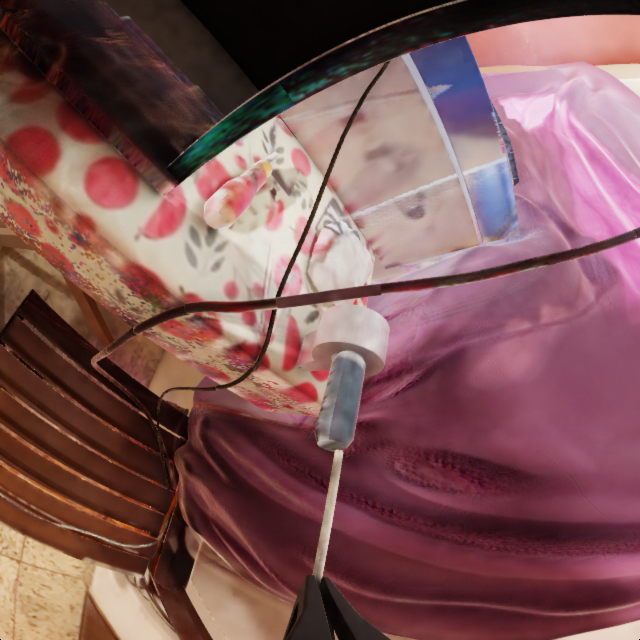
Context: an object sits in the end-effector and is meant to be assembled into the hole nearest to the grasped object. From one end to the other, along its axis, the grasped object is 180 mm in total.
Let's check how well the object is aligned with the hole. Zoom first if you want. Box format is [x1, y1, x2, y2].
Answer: [270, 330, 430, 490]
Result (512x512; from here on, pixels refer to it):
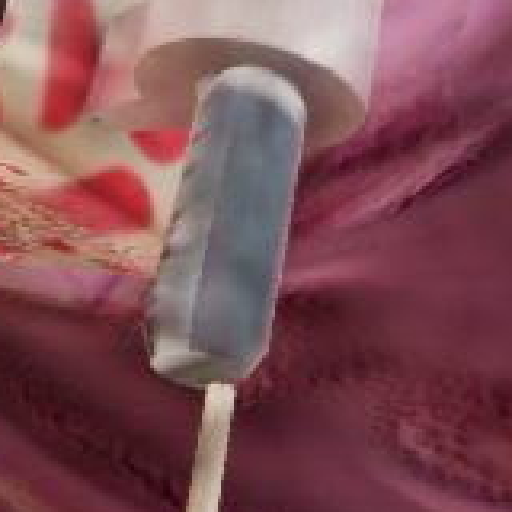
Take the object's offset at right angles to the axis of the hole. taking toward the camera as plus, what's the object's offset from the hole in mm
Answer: +10.7 mm
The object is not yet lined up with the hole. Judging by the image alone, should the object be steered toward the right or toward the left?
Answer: Toward the left
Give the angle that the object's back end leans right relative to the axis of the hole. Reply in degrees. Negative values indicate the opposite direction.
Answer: 2.1
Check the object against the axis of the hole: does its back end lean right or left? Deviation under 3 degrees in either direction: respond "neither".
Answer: neither
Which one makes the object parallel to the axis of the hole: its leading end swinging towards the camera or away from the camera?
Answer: towards
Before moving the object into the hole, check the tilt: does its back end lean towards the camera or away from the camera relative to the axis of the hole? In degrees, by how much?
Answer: towards, 12.3 degrees
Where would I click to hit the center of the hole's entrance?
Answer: (247, 100)
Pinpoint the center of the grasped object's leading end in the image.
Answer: (256, 91)
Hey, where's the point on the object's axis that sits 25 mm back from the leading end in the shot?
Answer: (238, 190)
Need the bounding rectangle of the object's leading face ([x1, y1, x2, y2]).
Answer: [212, 61, 300, 119]
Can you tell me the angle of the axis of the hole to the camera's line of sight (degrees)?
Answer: 63.5 degrees
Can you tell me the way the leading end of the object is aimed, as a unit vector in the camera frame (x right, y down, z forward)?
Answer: [0.19, -0.68, 0.71]
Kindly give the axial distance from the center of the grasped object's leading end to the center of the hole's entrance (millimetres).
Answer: 2.9 mm
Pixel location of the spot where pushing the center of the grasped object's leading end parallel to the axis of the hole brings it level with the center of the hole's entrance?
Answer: (258, 79)
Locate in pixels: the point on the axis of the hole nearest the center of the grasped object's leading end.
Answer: (244, 111)
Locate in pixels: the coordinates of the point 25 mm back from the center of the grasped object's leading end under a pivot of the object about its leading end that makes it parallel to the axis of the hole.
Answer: (231, 202)
